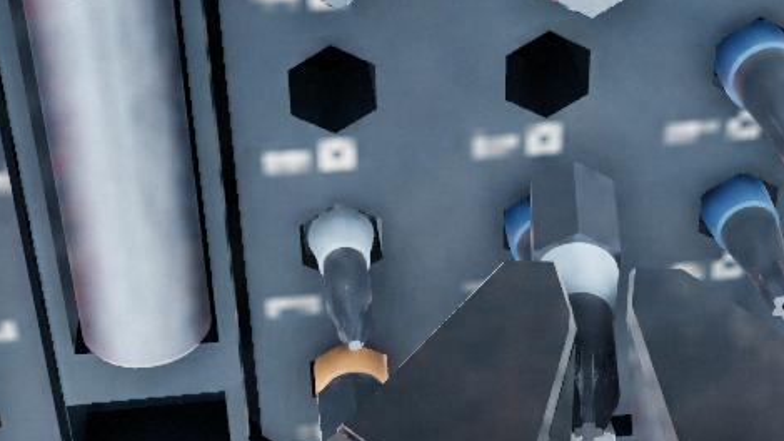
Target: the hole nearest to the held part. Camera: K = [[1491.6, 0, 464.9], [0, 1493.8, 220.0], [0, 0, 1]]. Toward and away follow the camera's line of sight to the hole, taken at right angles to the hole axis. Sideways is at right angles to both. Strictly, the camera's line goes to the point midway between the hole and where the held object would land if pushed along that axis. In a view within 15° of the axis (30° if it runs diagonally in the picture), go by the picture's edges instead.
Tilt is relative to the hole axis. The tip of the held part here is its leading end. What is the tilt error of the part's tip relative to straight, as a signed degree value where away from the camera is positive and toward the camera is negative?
-2°

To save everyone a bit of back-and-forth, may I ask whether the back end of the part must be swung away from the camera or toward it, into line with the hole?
Toward

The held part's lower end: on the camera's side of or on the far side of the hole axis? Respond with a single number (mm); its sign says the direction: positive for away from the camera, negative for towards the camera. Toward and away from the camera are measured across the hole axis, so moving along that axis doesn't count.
4

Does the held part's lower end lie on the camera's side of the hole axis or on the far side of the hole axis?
Far side

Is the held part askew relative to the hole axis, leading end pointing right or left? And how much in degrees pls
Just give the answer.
Right, 10°

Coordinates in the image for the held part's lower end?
(570, 193)

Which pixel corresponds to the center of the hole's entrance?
(548, 74)

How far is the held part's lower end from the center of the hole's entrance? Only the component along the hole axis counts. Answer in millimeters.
11 mm

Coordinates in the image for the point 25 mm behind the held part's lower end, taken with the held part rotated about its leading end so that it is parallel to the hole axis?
(648, 397)

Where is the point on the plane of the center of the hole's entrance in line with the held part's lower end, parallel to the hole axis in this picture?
(543, 123)

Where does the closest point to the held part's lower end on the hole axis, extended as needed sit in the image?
(576, 142)
